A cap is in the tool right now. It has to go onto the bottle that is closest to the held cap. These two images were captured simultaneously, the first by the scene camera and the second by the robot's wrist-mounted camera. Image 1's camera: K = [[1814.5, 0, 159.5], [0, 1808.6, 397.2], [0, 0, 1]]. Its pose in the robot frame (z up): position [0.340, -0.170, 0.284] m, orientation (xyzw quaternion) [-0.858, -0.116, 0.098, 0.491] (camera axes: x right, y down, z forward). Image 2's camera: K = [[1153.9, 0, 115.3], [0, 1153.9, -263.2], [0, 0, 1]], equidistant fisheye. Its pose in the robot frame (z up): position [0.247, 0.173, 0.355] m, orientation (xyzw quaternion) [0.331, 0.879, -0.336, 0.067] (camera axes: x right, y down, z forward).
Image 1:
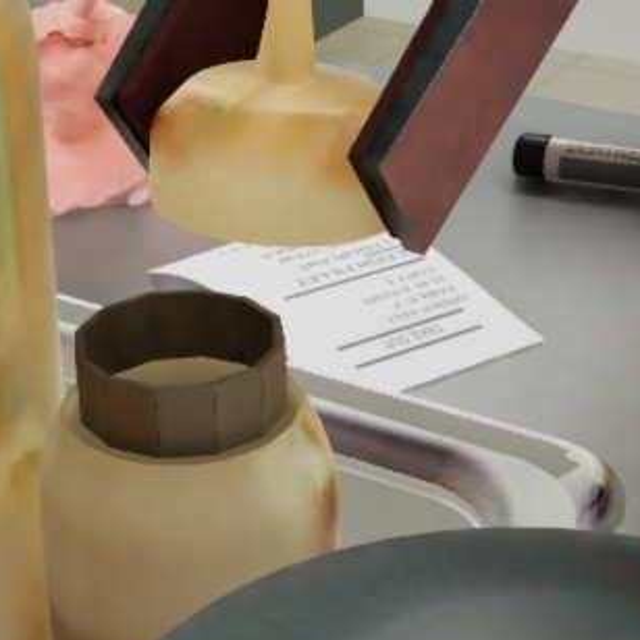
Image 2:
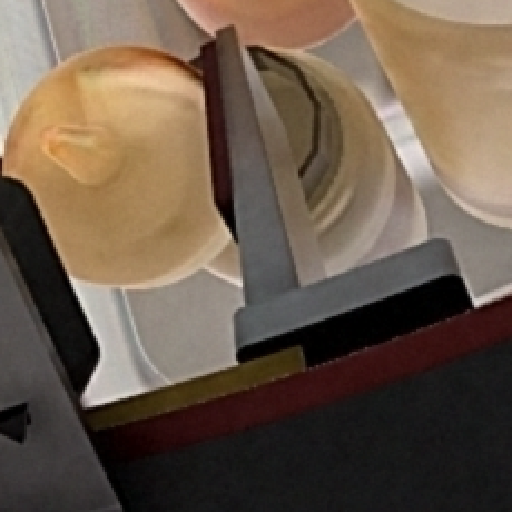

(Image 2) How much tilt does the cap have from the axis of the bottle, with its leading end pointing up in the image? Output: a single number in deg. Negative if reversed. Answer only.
+5.9
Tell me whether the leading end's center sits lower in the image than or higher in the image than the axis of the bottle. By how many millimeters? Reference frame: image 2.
Lower, 13.4 mm
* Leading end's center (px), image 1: [277, 202]
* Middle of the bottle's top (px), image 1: [178, 336]
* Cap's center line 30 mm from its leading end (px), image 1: [288, 21]
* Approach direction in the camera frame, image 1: [0.05, 0.86, 0.50]
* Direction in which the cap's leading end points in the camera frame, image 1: [-0.03, 0.89, 0.45]
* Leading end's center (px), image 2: [139, 172]
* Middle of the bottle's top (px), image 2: [231, 129]
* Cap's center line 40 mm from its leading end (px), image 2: [52, 139]
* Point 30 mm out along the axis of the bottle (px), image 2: [187, 86]
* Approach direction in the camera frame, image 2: [0.34, 0.55, 0.77]
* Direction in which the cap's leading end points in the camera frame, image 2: [0.34, 0.46, 0.82]
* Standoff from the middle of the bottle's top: 24.1 mm
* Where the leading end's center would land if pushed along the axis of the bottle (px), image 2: [179, 199]
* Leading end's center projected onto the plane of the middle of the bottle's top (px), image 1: [280, 332]
